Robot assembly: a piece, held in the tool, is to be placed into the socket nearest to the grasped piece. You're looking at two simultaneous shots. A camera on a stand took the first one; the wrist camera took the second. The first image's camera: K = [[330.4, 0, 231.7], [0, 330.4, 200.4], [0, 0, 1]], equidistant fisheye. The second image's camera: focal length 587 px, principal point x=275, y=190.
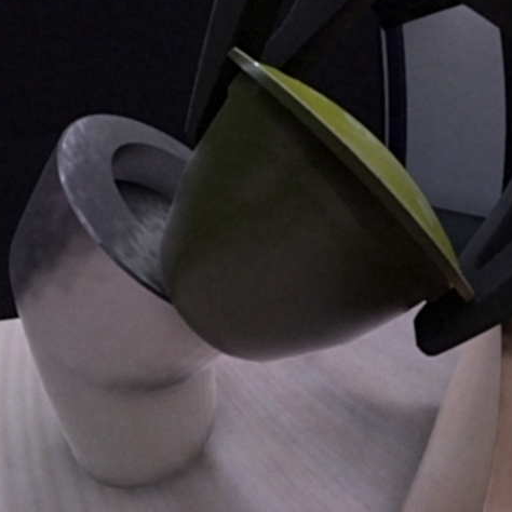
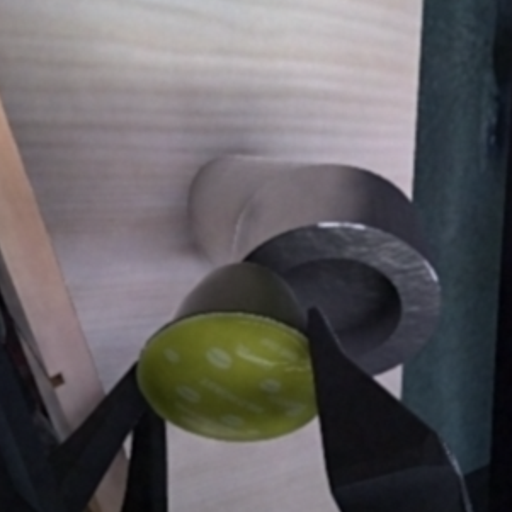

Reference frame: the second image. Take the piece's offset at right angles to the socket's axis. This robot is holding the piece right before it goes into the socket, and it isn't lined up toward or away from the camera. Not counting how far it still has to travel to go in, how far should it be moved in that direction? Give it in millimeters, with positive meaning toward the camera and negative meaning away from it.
-6.3 mm

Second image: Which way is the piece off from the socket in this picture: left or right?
left
